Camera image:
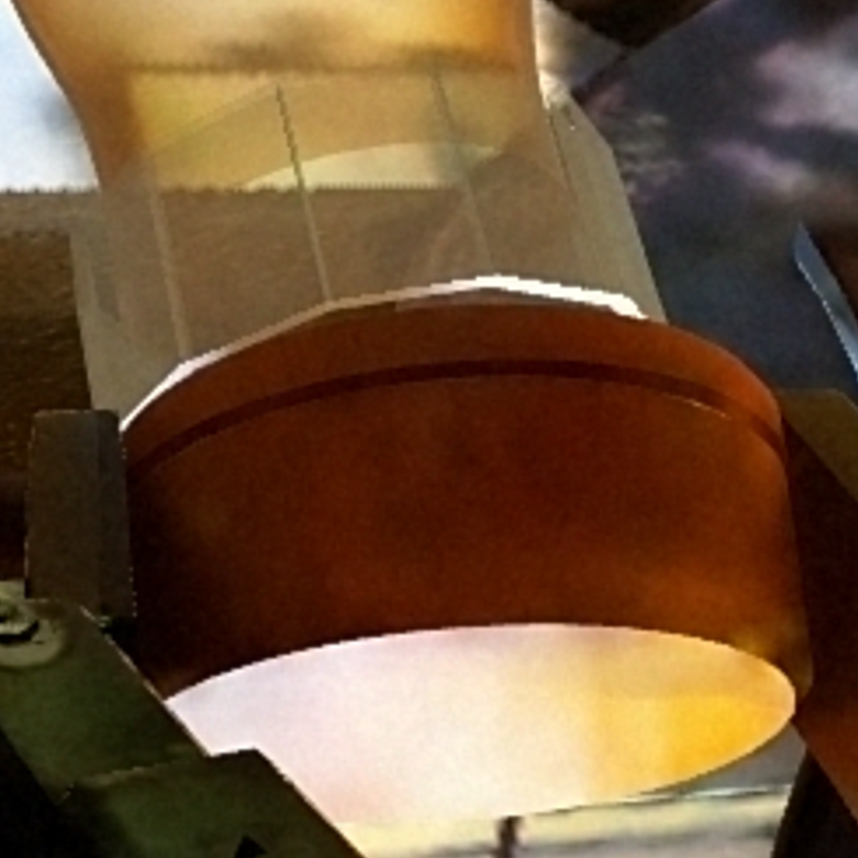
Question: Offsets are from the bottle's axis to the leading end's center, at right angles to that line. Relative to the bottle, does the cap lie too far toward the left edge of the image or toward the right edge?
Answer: It lies too far toward the right edge.
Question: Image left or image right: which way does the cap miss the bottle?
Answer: Image right
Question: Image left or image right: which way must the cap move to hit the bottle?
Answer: Image left
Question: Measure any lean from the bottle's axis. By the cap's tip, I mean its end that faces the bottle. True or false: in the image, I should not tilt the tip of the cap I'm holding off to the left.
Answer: False
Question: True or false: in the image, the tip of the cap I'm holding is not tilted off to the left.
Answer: True
